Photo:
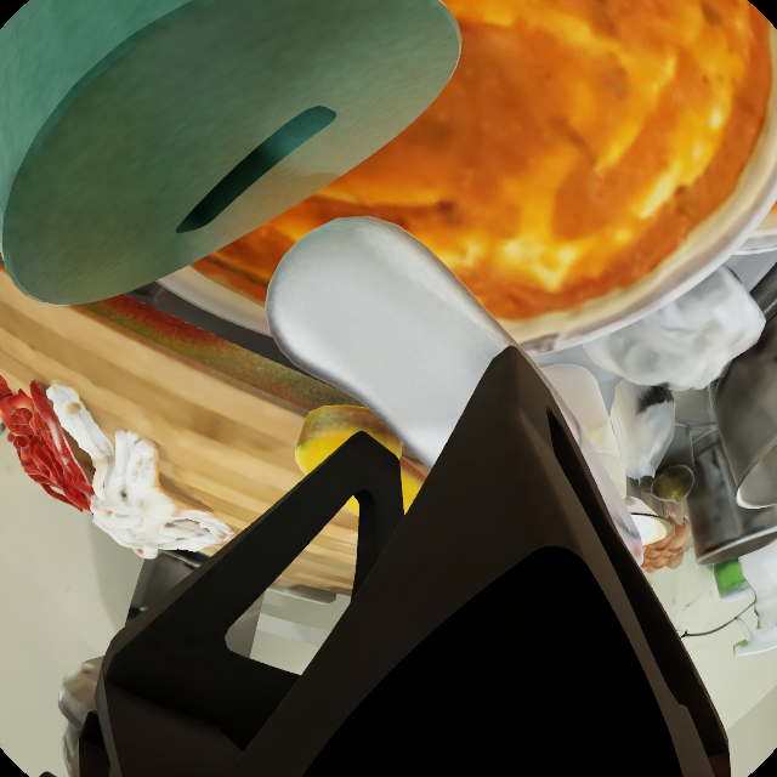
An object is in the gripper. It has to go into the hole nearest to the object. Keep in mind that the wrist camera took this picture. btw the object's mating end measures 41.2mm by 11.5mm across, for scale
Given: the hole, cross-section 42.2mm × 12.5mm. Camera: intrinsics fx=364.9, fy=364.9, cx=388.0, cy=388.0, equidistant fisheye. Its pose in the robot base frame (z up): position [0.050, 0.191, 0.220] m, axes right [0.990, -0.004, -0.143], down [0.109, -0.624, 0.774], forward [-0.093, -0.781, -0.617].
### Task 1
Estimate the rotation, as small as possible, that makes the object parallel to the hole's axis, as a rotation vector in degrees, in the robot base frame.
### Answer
[-4, -8, -9]

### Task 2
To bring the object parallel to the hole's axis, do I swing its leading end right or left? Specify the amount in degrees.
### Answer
13° right

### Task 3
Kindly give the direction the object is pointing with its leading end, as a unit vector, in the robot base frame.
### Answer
[-0.69, 0.69, -0.23]

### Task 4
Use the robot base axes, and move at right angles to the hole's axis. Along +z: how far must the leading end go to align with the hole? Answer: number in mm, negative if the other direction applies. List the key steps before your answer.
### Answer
Move right ≈ -0.5 mm, along [0.79, 0.29, -0.54]
Move farther from the camera ≈ 0.5 mm, along [-0.30, -0.58, -0.76]
z: -0.5 × -0.54 + 0.5 × -0.76 = -0.1 mm
So: -0.1

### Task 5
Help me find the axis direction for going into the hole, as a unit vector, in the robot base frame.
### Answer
[-0.53, 0.76, -0.37]

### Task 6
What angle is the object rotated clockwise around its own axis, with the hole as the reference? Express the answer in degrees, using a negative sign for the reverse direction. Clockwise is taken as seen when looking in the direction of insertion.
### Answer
-10

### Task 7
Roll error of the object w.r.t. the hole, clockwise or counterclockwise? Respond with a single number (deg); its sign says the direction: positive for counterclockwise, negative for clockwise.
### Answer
10
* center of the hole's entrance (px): (247, 173)
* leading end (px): (293, 247)
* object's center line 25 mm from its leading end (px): (377, 337)
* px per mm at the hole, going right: 5.0
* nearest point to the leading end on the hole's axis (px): (291, 248)
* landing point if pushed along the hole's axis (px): (249, 171)
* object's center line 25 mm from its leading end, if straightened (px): (356, 354)
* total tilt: 13°
